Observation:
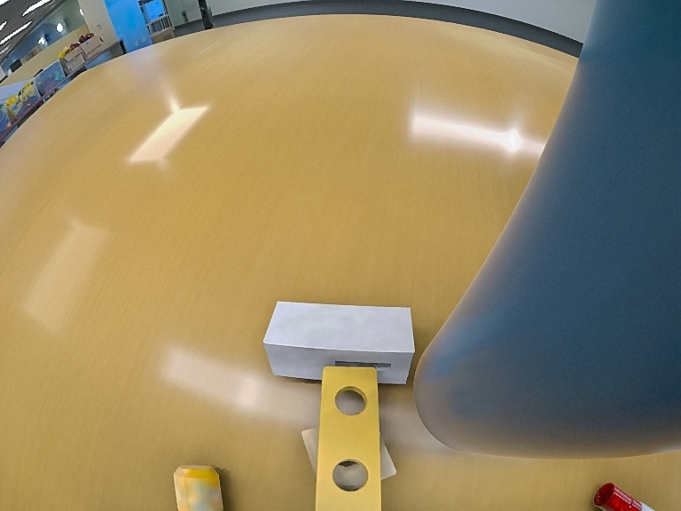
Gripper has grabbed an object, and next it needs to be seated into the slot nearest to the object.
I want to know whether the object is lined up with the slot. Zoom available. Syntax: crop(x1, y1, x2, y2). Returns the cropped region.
crop(230, 291, 450, 511)
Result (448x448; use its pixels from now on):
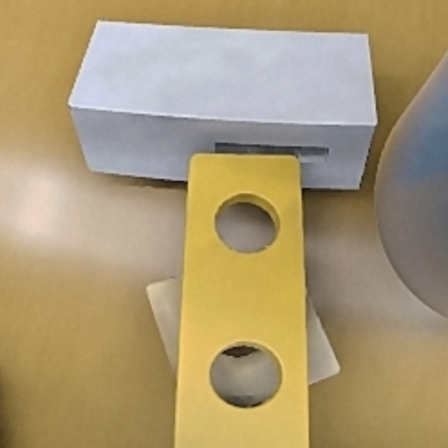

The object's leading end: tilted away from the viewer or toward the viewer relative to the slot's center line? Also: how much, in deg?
toward, 9°

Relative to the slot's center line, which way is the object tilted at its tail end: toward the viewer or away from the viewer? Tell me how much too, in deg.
away, 9°

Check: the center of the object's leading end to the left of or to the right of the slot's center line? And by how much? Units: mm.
left, 5.3 mm

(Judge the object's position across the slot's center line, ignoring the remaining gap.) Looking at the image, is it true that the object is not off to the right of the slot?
Yes

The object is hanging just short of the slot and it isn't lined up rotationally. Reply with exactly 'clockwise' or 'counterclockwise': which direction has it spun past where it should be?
clockwise

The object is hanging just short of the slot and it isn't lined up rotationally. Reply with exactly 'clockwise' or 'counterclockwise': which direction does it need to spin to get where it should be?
counterclockwise

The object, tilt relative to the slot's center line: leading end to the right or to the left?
left

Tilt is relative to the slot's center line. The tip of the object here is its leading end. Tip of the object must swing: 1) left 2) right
2

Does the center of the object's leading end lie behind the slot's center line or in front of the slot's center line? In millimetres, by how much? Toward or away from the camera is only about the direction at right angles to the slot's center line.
in front, 0.2 mm
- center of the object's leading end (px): (245, 157)
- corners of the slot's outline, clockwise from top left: (214, 142), (329, 147), (326, 163), (215, 158)
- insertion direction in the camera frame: [0.09, -0.55, 0.83]
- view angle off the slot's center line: 55°
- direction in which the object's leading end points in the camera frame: [0.03, -0.67, 0.74]
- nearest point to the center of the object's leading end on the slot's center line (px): (270, 159)
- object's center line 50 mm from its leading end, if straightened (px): (222, 392)
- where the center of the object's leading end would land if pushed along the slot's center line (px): (245, 151)
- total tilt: 9°
